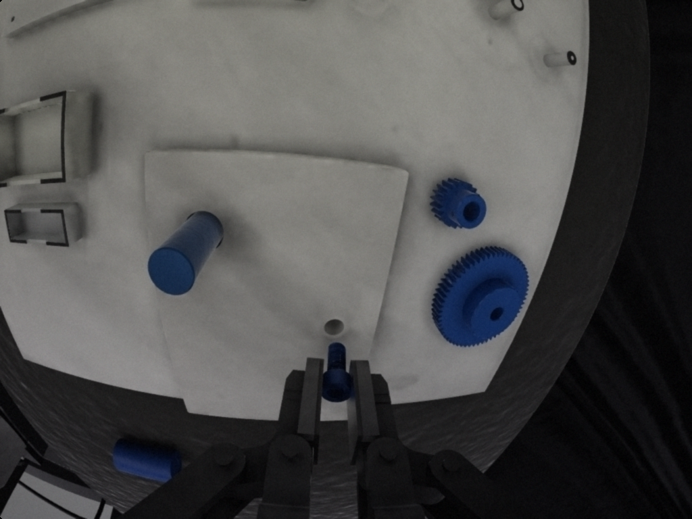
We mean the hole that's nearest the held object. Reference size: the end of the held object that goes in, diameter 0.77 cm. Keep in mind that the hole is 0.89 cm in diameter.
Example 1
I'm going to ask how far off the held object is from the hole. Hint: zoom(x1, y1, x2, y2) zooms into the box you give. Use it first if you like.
zoom(270, 290, 390, 410)
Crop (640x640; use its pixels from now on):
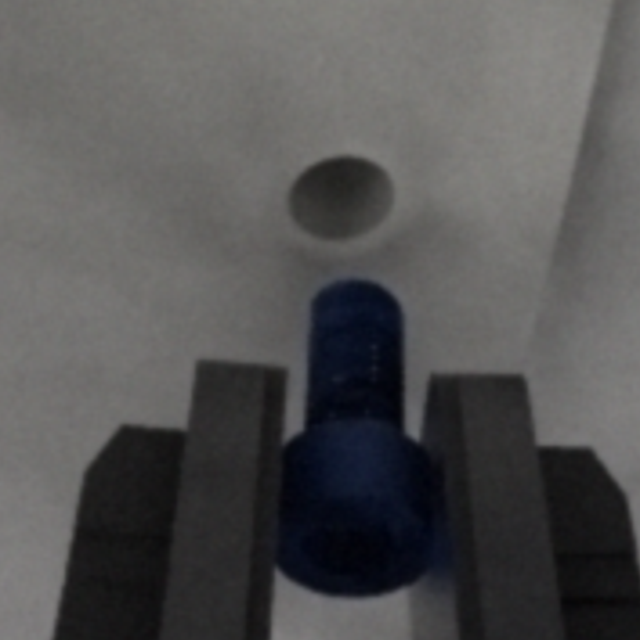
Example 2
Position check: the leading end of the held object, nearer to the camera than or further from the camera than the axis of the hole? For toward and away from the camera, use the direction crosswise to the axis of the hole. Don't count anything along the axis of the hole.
Further
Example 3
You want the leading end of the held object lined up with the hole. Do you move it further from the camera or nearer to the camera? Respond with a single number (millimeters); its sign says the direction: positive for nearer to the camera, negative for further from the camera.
4.8
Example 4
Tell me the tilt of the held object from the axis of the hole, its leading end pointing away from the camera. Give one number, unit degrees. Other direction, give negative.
2
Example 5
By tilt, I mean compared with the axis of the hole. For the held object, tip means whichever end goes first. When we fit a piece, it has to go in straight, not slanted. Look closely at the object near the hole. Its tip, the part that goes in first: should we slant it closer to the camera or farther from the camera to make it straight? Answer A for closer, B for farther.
A
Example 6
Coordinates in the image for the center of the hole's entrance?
(342, 200)
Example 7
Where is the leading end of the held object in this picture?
(357, 311)
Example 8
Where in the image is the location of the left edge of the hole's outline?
(290, 210)
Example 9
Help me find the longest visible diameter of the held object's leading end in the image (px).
94 px
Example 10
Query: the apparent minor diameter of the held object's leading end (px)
69 px
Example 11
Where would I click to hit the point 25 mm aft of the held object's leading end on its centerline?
(352, 534)
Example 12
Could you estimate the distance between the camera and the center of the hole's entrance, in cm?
13.9 cm
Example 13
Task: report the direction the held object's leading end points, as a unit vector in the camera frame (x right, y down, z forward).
[-0.01, -0.41, 0.91]
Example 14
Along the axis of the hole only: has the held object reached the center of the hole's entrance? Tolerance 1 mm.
No
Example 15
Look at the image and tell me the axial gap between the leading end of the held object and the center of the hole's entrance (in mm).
9.3 mm
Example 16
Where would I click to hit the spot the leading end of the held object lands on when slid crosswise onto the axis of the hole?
(356, 268)
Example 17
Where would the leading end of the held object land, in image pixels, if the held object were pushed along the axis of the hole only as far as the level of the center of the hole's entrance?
(343, 242)
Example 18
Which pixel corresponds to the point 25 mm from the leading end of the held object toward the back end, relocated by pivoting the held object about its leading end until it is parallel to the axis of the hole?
(403, 533)
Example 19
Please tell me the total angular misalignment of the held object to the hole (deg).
8°
